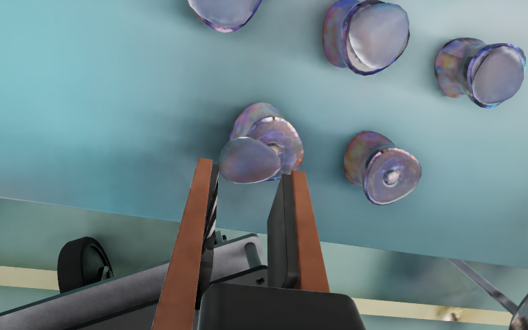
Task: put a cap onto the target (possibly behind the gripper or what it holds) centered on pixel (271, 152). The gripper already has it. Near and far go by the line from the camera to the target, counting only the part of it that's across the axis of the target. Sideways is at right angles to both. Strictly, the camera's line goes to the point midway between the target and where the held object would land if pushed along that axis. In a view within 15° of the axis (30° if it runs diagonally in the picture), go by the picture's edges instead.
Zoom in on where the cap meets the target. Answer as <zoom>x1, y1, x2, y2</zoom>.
<zoom>100, 10, 330, 240</zoom>
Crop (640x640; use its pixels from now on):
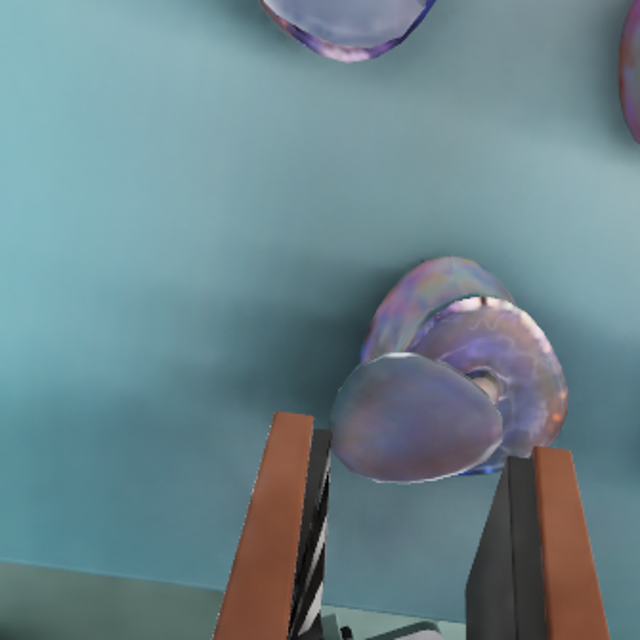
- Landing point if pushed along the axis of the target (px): (403, 400)
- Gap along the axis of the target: 6.1 mm
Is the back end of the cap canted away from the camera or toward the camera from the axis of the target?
Away
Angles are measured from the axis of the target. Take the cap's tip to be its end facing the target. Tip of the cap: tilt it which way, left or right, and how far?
19° to the left
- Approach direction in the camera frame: [-0.20, -0.37, 0.91]
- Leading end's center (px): (412, 419)
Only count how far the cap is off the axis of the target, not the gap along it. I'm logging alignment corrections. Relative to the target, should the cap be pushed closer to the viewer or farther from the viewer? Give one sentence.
It should be pushed farther from the viewer.
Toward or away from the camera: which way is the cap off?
Toward the camera
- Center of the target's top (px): (478, 396)
